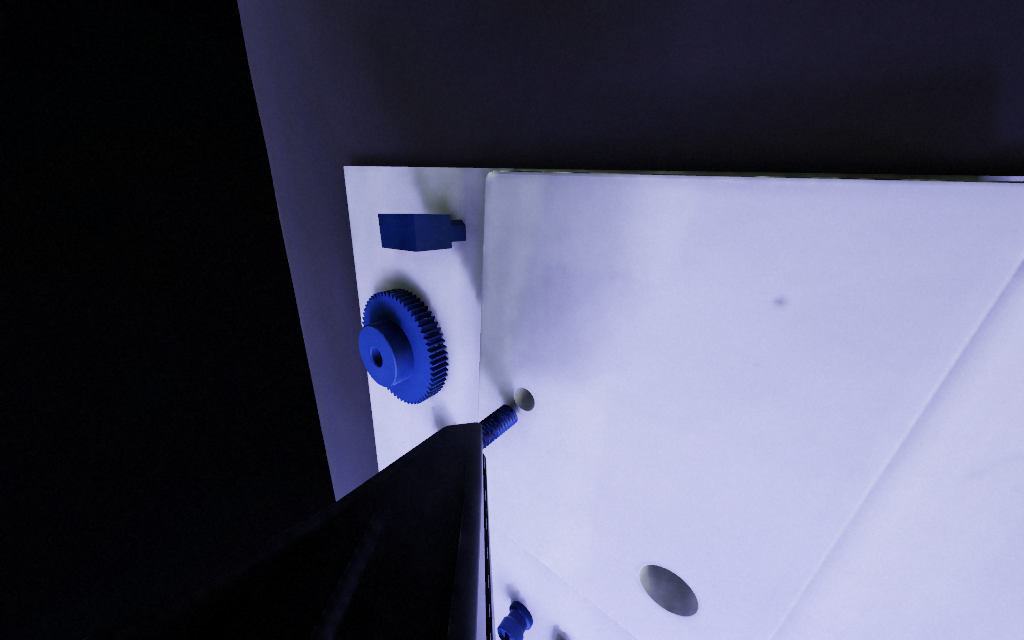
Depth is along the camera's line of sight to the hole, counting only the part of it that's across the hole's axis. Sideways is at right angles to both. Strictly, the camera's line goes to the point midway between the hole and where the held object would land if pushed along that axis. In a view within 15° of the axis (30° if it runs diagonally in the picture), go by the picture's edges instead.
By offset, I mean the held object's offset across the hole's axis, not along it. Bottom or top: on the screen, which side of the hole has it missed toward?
bottom
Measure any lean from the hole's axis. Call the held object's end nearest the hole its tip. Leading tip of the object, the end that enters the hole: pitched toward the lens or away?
Toward the lens
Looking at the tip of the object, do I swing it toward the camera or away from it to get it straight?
Away
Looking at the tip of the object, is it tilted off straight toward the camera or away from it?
Toward
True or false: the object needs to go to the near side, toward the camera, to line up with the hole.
True
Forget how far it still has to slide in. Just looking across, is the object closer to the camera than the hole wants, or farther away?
farther away
